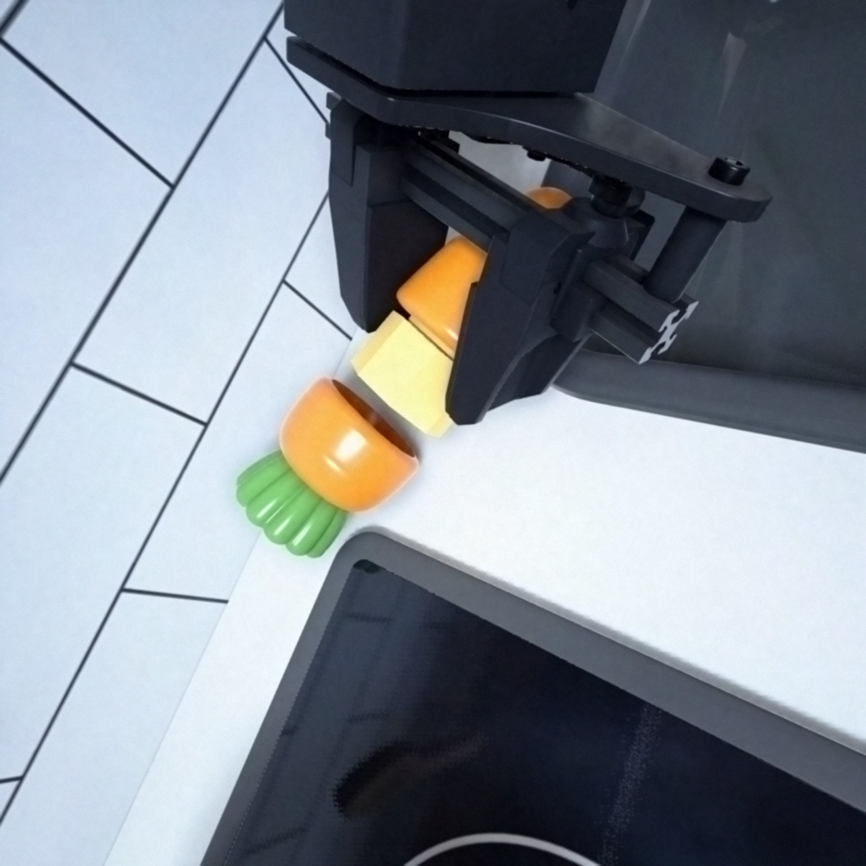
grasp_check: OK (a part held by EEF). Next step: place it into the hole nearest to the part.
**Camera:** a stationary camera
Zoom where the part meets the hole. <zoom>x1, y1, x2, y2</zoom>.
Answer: <zoom>310, 280, 510, 480</zoom>
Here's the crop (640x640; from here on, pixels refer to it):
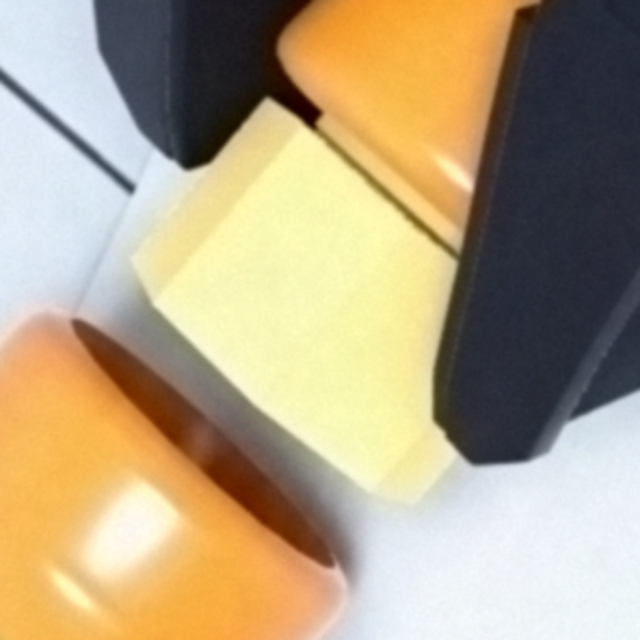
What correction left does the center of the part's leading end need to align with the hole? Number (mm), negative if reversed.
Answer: 0.6
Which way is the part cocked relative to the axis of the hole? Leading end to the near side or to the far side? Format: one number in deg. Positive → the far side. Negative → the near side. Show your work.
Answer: If it were straight, the part would be seen about 86° from end-on
It's seen about 82° from end-on
Its back end leans 86 - 82 = 4° to the near side, so its leading end points to the far side
Final answer: 4
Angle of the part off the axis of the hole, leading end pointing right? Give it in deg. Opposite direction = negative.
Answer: 3
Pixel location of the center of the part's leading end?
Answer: [273, 383]
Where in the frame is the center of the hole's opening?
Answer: [206, 444]
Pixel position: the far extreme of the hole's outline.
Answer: [219, 431]
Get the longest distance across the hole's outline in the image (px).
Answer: 363 px
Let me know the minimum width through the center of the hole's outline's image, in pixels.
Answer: 43 px
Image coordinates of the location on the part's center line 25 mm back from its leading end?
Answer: [470, 157]
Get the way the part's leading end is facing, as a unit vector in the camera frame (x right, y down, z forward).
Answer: [-0.66, 0.74, 0.14]
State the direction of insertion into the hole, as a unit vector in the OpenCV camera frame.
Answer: [-0.69, 0.72, 0.06]
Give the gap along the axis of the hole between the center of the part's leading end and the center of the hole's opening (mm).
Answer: 7.8 mm
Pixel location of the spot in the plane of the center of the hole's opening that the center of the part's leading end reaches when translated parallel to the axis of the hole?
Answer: [210, 449]
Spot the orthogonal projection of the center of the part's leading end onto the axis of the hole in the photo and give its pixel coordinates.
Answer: [269, 378]
